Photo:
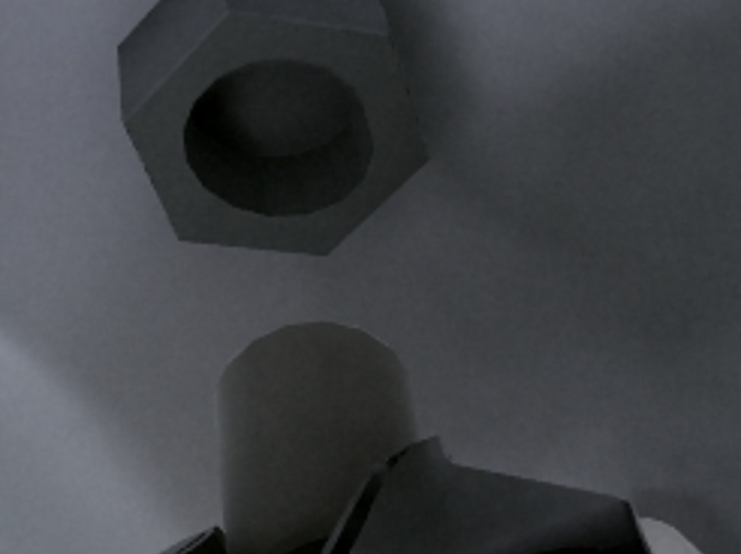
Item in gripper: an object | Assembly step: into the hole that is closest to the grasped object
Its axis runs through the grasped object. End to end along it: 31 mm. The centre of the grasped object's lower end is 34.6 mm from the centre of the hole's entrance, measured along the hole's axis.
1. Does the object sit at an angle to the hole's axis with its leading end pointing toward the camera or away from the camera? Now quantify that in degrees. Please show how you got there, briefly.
If it were straight, the object would be seen about 43° from end-on
It's seen about 44° from end-on
Its back end leans 44 - 43 = 1° away from the camera, so its leading end points toward the camera
=> Toward, 1°
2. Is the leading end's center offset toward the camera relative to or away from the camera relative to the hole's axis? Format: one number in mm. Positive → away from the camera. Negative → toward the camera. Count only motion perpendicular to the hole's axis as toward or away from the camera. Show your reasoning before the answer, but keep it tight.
Leading end at (314, 389), hole at (280, 142)
Gap along the axis ≈ 34.6 mm
Pushed straight in, it lands at (283, 217)
Its miss has a component of 74.4 px away from the camera
Scale that way ≈ 6.1 px/mm
Offset = 74.4 / 6.1 = 12.2 mm
=> 12.2
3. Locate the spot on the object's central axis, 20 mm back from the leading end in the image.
(336, 512)
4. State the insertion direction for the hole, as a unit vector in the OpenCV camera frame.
[-0.13, -0.64, 0.75]
